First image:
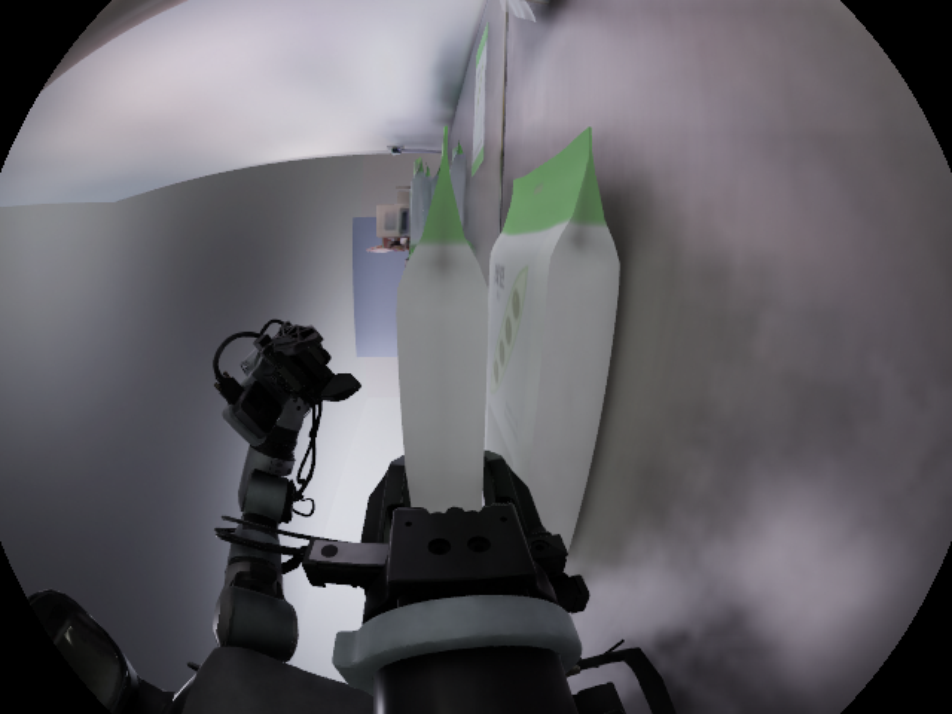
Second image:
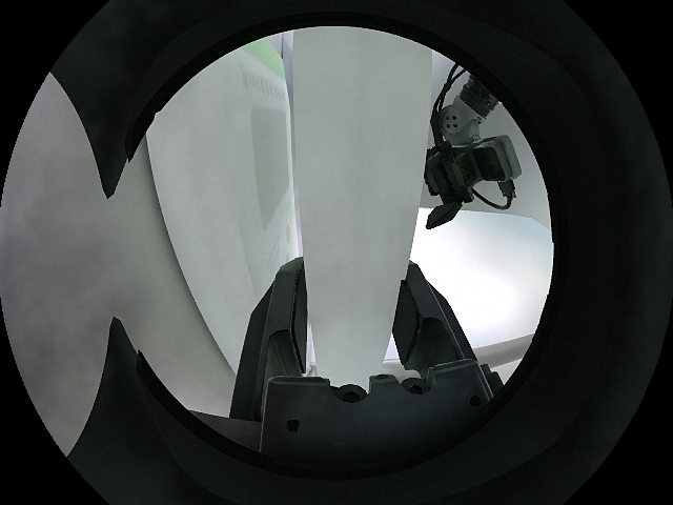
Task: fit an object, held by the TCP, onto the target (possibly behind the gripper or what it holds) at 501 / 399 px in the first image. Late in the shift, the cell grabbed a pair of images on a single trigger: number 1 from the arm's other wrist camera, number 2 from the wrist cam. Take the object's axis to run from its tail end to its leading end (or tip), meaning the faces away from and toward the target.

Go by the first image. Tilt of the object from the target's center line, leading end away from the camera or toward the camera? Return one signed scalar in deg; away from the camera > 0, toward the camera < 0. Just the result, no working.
-1
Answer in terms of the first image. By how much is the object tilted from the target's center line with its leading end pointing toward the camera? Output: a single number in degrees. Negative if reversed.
1
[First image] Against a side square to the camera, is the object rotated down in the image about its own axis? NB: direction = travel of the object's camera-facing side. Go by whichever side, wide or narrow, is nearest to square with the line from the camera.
yes
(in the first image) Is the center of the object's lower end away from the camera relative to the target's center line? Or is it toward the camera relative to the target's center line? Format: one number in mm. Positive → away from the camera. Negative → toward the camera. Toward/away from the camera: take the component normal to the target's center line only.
-6
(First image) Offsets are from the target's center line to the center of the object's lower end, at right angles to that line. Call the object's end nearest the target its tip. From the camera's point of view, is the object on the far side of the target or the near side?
The near side
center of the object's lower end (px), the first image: (468, 432)
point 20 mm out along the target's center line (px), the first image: (470, 400)
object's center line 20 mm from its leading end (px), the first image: (434, 433)
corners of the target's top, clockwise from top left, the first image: (489, 251), (548, 255), (512, 576), (480, 459)
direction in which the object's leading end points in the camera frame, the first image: [0.99, -0.01, 0.12]
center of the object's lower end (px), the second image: (313, 222)
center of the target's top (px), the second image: (282, 233)
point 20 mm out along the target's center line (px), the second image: (311, 232)
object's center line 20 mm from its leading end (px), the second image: (348, 221)
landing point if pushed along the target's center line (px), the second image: (275, 222)
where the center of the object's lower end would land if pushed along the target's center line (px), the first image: (504, 430)
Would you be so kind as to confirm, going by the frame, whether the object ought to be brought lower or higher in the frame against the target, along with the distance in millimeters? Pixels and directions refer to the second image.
Lower, 7 mm
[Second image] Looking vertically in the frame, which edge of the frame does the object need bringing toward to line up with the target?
The bottom edge
